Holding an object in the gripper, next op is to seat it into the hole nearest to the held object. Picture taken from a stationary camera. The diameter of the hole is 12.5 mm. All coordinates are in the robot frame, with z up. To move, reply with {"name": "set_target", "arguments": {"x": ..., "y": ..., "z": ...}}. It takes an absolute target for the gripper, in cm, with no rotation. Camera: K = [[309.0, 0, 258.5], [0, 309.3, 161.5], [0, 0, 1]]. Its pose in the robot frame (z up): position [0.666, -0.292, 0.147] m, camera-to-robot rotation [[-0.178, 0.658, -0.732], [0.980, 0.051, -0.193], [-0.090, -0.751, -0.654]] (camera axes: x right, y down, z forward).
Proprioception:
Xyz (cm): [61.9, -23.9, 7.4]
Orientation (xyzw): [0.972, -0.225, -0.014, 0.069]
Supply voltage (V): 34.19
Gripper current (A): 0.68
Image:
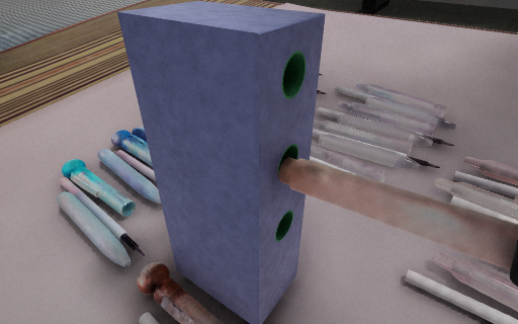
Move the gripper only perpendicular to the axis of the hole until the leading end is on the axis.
{"name": "set_target", "arguments": {"x": 61.6, "y": -23.7, "z": 7.4}}
